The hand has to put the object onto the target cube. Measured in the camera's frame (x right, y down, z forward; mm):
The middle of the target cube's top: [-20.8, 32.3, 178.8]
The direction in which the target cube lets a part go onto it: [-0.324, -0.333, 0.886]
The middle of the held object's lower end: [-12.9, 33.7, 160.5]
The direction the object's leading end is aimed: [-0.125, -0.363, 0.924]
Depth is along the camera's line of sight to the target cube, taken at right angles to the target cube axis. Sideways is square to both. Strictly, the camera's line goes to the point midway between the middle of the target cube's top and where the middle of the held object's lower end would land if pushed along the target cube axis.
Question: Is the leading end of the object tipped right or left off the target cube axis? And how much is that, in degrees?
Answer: Right, 11°
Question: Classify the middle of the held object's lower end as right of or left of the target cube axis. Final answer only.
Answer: Right
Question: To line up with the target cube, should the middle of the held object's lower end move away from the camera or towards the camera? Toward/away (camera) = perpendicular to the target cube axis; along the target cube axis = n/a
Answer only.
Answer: Away
